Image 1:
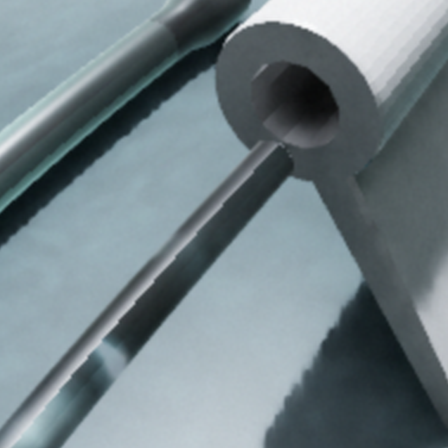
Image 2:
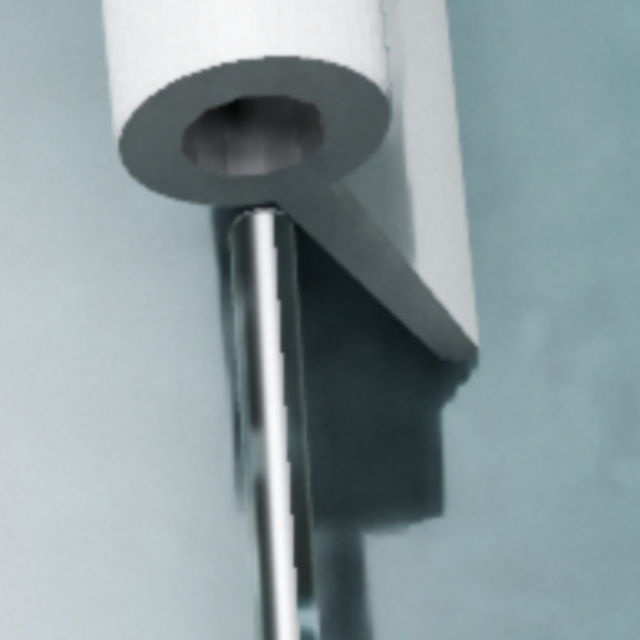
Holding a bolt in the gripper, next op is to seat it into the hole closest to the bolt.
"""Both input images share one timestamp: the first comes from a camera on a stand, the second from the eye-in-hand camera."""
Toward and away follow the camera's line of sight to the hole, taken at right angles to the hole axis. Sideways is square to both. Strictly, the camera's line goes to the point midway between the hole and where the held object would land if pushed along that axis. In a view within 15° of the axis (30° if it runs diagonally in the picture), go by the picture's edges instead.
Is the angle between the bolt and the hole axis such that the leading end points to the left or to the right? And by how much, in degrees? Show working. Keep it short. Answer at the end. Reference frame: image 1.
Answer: Leading end at [277, 156]
30 mm back along its center line: [77, 382]
If it were straight, that would be at [87, 386]
The difference has a component of 9.9 px to the left
At about 13.44 px/mm, that's 9.9 / 13.44 = 0.7 mm
Its rear end leans asin(0.7 / 30) = 1° that way, so its leading end points to the right
So: 1° right
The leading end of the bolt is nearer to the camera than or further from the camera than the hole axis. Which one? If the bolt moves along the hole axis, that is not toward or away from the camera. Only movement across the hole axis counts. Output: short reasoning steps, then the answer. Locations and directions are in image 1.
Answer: Image 1: leading end at [277, 156], hole at [294, 105]
Image 2: leading end at [260, 221], hole at [254, 137]
Let g be the gap along the axis, d the offset away from image 1's camera, and s the offset to the right in image 1
s ≈ 2.0 mm
In image 1 it looks 4.6 mm out along the axis: 0.69 g + 0.72 d - 0.01 s = 4.6
In image 2 it looks -0.1 mm across the axis (right is positive): -0.64 d + 0.77 s = -0.1
Solving: g = 4.0 mm, d = 2.6 mm
So: Further
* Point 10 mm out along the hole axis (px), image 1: [240, 164]
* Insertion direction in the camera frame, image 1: [0.38, -0.65, 0.66]
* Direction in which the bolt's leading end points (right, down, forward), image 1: [0.41, -0.64, 0.65]
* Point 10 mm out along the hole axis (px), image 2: [268, 287]
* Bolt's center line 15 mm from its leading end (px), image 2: [274, 440]
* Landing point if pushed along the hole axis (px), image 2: [255, 162]
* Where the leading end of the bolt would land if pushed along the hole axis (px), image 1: [296, 133]
